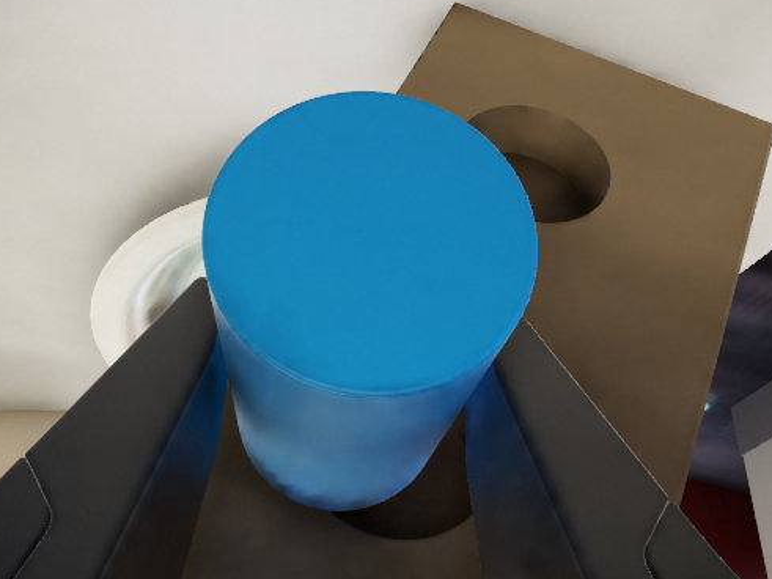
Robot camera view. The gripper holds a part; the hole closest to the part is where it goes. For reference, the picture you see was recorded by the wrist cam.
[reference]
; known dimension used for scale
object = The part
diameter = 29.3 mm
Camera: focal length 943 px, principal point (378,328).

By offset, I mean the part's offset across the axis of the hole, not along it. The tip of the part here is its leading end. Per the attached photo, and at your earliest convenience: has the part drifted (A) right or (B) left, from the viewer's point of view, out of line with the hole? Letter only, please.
B

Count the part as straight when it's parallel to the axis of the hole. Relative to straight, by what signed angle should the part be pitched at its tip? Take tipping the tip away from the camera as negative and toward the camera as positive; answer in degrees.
+15°

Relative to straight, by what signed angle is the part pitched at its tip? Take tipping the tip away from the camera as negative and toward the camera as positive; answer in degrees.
-15°
